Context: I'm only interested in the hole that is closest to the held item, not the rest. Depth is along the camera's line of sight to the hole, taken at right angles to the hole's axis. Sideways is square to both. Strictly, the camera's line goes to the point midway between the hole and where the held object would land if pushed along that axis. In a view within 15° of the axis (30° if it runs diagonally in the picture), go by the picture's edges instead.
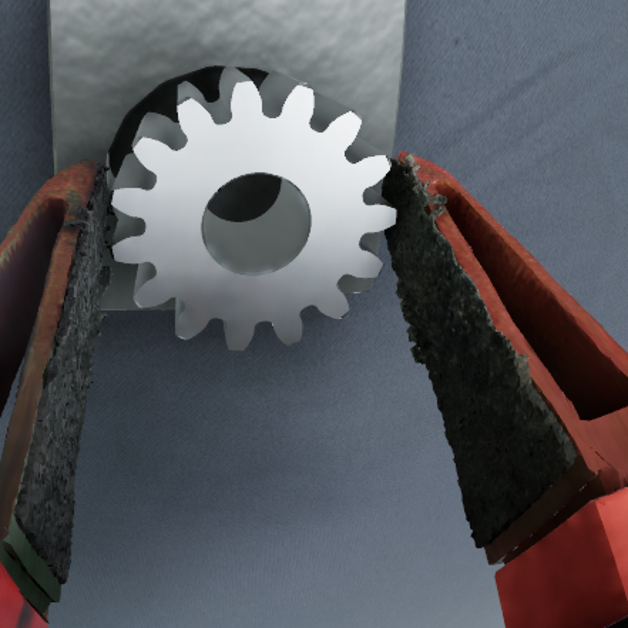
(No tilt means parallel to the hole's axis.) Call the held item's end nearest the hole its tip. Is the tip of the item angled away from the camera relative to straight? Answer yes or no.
yes

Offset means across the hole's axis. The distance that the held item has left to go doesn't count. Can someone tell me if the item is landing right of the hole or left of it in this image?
It's landing right of it.

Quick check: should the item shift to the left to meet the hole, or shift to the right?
It should shift to the left.
